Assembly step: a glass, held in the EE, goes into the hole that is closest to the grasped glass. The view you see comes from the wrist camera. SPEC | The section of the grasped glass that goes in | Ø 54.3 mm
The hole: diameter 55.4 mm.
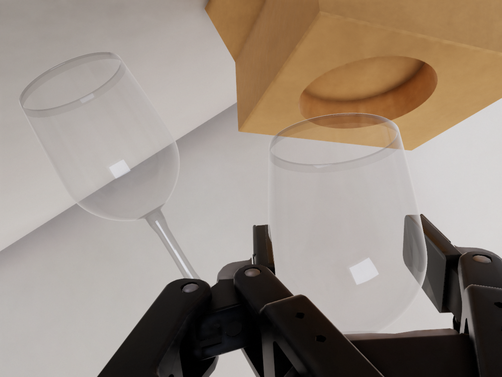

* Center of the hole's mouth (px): x=365, y=97
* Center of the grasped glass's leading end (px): x=332, y=142
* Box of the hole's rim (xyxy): [298, 55, 437, 128]
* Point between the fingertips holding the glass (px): x=335, y=238
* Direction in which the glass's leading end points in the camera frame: [-0.05, -0.96, 0.29]
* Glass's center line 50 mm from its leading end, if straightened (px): x=347, y=265
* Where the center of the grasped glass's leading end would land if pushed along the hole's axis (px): x=327, y=104
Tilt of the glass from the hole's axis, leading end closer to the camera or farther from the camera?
Closer
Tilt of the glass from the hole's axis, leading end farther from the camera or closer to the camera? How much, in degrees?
Closer, 2°
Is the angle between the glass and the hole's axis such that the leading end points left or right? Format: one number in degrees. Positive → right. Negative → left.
1
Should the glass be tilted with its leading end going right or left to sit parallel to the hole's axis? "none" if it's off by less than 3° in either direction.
none
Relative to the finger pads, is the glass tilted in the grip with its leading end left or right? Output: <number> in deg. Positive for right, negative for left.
0
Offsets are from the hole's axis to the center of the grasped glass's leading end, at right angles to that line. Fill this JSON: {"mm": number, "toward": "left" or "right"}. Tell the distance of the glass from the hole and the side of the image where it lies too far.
{"mm": 15.5, "toward": "left"}
